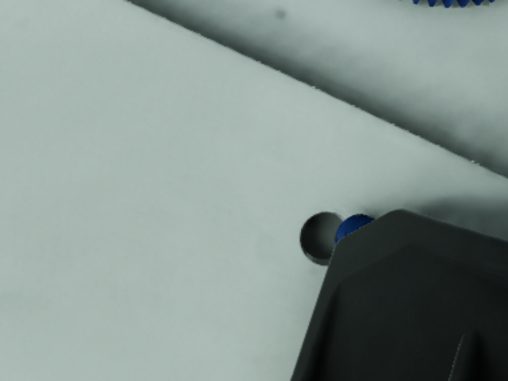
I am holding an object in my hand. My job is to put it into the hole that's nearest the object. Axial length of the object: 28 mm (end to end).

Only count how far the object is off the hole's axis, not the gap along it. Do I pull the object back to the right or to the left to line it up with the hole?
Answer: left

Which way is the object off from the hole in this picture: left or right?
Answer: right

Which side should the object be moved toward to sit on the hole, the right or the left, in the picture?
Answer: left
